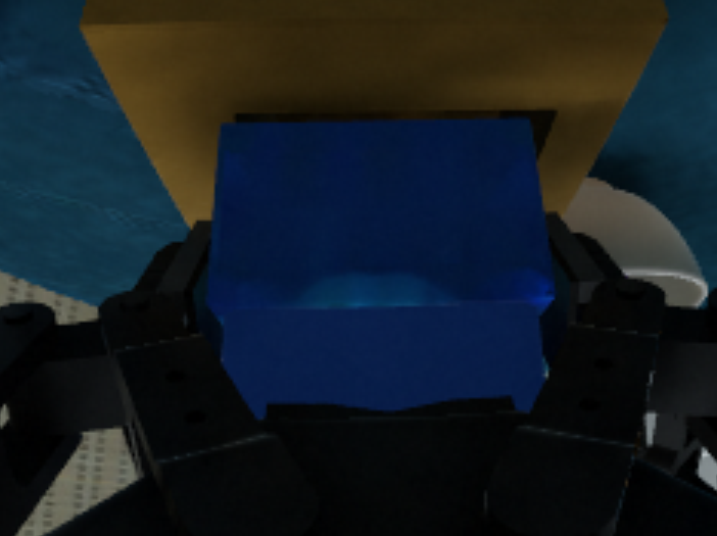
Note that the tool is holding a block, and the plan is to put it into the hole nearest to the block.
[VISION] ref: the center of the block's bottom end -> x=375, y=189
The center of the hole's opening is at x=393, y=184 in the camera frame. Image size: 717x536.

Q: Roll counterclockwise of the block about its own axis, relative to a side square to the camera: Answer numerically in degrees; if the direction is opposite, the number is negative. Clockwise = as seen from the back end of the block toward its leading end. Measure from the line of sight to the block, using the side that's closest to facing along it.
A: -1
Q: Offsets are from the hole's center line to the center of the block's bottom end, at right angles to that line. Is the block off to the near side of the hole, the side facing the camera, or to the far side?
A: near
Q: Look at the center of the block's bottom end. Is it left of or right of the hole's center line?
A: left
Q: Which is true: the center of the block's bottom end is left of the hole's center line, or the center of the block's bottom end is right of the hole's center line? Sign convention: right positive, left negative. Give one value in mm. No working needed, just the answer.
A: -4
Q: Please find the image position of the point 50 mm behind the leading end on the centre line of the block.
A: x=380, y=403
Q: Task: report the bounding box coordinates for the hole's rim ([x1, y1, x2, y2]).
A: [232, 108, 559, 236]
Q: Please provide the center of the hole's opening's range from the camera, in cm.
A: 17.4 cm
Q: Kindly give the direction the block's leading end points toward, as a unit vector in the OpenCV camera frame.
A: [-0.02, -0.84, 0.54]
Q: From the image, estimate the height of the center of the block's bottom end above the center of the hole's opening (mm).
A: 3 mm
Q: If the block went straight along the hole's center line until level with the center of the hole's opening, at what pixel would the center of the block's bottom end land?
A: x=374, y=178
